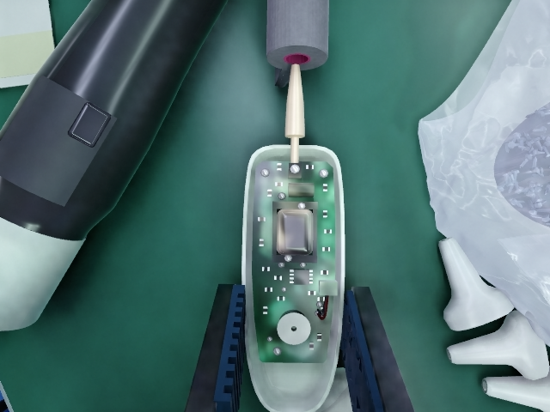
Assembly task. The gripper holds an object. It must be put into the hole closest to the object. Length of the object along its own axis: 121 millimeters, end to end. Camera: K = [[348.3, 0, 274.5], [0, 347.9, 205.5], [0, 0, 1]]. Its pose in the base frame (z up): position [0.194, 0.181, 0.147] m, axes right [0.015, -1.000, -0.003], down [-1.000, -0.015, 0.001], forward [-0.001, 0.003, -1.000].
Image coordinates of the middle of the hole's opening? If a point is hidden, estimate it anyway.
(297, 59)
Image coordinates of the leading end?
(295, 65)
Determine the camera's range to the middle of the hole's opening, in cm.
12.8 cm
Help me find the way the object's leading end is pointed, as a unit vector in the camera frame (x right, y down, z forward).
[0.01, -1.00, 0.02]
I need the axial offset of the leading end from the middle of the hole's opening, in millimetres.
1.3
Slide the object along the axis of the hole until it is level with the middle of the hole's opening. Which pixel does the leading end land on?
(295, 61)
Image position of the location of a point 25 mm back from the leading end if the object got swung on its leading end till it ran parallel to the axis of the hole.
(294, 138)
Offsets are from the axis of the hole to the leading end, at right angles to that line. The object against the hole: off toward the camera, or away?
away
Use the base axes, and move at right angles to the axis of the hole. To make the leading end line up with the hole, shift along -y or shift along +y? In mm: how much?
0.4 mm -y
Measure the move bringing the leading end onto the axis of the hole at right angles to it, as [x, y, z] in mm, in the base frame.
[0.0, -0.4, 2.3]
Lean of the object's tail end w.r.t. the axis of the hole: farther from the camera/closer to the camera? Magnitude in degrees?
1° closer
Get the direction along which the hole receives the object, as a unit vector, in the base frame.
[1.00, 0.00, 0.00]
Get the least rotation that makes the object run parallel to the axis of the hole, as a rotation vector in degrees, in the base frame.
[0, -1, 0]
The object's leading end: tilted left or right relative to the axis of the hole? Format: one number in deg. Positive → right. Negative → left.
0
